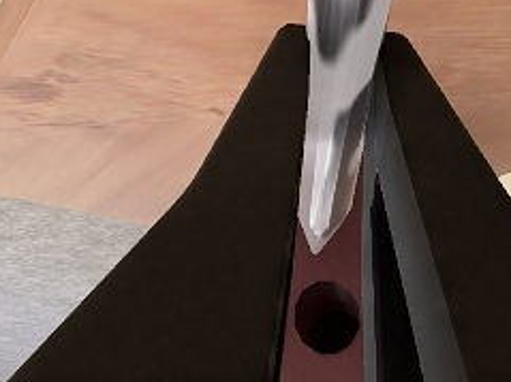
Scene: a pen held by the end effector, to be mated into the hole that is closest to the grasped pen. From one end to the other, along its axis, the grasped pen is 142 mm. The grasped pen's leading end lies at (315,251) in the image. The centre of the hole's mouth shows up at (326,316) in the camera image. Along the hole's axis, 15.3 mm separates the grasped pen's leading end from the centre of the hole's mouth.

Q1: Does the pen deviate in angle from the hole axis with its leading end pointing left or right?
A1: left
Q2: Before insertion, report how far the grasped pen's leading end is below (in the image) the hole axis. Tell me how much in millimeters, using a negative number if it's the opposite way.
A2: -6.1
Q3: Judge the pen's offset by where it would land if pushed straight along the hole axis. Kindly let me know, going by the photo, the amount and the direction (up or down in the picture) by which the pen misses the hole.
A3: Up, 6.1 mm
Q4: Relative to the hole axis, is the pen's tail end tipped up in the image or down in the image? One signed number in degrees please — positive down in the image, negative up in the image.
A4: -11
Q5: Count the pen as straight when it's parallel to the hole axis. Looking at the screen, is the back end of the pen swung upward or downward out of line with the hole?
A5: upward
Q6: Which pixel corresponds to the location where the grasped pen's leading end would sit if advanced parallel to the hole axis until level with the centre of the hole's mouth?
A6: (323,274)
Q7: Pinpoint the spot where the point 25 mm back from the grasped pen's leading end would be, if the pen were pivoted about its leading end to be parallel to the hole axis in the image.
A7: (297,201)
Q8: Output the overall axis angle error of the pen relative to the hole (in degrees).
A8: 14
